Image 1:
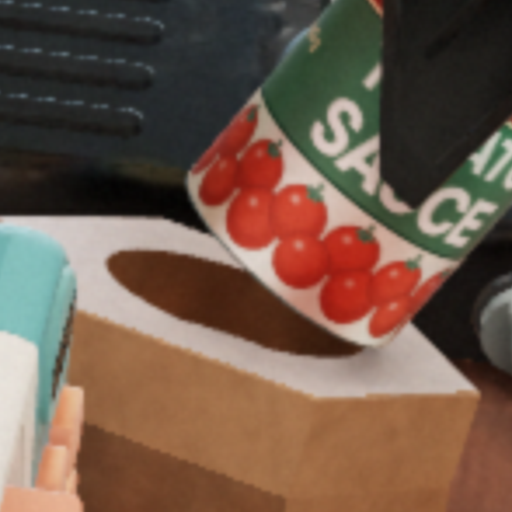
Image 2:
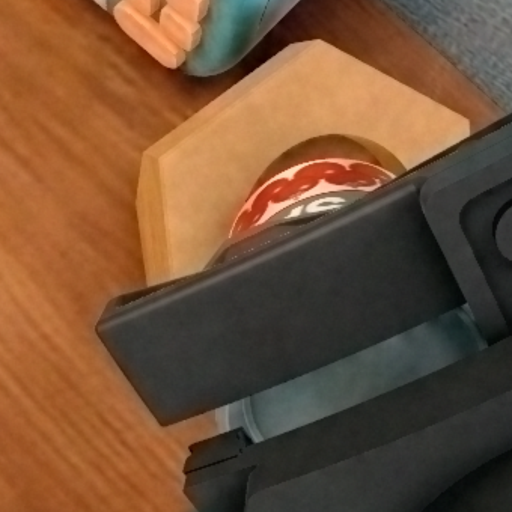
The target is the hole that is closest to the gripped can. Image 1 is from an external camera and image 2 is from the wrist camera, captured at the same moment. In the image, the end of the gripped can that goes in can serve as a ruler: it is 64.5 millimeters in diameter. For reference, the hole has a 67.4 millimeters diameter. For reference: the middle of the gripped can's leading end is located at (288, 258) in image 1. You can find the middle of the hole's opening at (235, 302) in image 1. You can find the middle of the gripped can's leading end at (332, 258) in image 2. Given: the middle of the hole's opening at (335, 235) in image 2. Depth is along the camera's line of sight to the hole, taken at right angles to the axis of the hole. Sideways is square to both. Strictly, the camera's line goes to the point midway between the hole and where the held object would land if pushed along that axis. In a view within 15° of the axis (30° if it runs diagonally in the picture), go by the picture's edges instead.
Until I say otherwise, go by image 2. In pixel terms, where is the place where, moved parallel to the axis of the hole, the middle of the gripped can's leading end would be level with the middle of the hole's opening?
(312, 249)
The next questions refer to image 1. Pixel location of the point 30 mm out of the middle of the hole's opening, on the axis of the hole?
(272, 190)
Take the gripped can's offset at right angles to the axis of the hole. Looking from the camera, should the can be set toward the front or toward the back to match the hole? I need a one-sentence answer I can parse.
It should be set toward the back.
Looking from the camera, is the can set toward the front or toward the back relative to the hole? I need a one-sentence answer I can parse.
It is set toward the front.
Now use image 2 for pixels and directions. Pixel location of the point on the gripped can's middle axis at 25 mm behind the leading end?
(342, 294)
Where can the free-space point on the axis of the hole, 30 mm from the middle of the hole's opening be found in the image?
(379, 252)
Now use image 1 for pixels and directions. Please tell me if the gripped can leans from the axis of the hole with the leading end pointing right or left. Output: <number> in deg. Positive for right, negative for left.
-21
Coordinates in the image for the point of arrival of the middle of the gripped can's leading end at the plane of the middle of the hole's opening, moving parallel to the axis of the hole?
(268, 316)
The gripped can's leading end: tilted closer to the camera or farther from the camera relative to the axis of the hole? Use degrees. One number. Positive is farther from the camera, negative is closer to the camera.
4
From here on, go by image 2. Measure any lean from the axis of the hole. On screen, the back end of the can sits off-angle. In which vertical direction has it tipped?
Down
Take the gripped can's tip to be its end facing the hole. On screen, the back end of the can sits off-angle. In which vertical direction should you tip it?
Up
